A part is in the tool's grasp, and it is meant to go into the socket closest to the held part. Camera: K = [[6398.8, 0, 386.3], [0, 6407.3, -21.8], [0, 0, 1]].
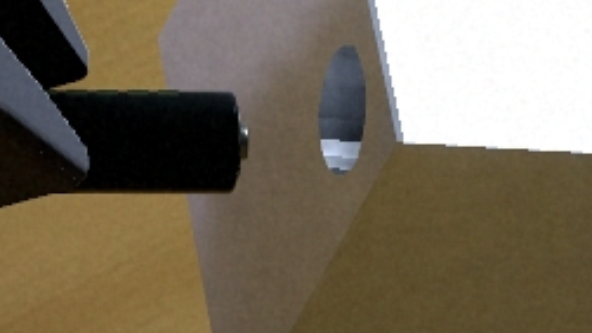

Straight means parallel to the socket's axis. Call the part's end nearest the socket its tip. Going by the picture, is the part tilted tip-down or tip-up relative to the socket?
tip-up
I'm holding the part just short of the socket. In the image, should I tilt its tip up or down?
Down
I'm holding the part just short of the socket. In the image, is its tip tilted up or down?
Up
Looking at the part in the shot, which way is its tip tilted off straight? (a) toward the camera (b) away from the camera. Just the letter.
a
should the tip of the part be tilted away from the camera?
yes
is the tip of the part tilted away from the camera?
no
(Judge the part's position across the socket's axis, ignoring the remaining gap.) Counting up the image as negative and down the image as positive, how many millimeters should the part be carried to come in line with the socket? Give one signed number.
-4 mm
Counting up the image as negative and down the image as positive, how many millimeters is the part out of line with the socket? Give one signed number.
+4 mm
